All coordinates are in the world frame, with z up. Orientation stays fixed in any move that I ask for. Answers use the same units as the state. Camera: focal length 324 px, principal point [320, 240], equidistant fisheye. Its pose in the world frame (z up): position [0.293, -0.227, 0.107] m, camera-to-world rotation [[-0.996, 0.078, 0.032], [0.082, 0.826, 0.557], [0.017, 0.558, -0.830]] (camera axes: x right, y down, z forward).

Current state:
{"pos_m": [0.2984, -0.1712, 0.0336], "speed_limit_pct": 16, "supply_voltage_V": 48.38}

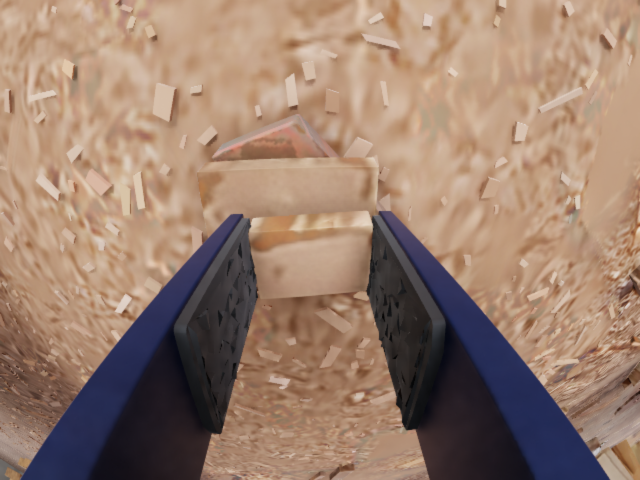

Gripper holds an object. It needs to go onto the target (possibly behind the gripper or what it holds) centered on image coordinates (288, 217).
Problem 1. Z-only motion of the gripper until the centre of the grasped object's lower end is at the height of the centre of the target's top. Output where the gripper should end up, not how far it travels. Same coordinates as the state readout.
[0.2984, -0.1712, 0.0253]
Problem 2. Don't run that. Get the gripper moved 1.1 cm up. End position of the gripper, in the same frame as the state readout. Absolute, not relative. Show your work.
Now at [0.2984, -0.1712, 0.0336]
Move by [0.0000, 0.0000, 0.0110]
x: 0.2984 + 0.0000 = 0.2984
y: -0.1712 + 0.0000 = -0.1712
z: 0.0336 + 0.0110 = 0.0446
=> [0.2984, -0.1712, 0.0446]
